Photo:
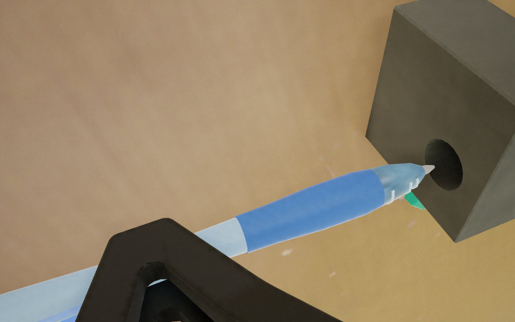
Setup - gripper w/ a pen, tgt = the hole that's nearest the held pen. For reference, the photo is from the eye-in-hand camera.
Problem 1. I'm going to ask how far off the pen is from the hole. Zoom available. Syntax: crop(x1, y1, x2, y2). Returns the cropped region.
crop(235, 42, 515, 322)
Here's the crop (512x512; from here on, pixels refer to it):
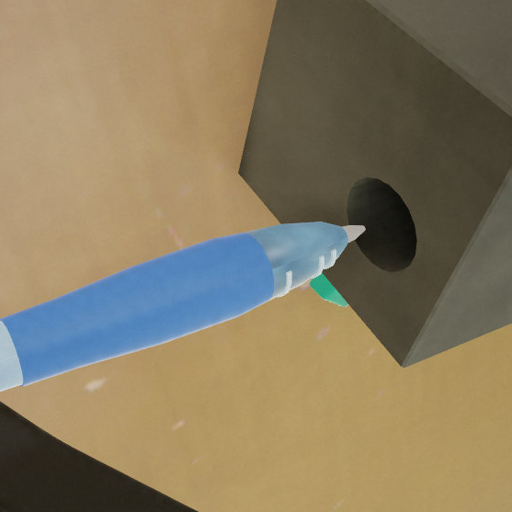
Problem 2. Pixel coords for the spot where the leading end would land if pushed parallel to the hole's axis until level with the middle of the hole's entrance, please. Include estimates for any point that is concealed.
(410, 211)
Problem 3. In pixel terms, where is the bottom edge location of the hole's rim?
(399, 272)
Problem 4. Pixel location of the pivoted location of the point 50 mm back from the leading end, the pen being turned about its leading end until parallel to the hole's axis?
(54, 338)
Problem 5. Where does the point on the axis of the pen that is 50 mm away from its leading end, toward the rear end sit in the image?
(52, 338)
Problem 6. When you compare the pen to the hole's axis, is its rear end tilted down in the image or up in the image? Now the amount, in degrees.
0°
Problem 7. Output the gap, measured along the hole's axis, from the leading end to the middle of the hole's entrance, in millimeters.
9 mm
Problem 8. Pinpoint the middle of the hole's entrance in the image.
(380, 225)
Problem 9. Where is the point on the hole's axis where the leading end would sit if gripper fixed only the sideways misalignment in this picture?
(335, 241)
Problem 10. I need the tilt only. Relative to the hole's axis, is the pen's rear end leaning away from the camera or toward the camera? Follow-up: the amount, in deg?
Away, 1°
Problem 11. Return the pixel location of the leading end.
(363, 228)
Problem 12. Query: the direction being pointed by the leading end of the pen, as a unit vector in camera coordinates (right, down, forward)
[0.92, -0.29, 0.25]
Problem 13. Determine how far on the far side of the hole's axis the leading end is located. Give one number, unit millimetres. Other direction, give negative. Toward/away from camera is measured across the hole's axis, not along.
-8
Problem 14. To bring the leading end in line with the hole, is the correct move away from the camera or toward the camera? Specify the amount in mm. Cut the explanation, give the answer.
Away, 8 mm
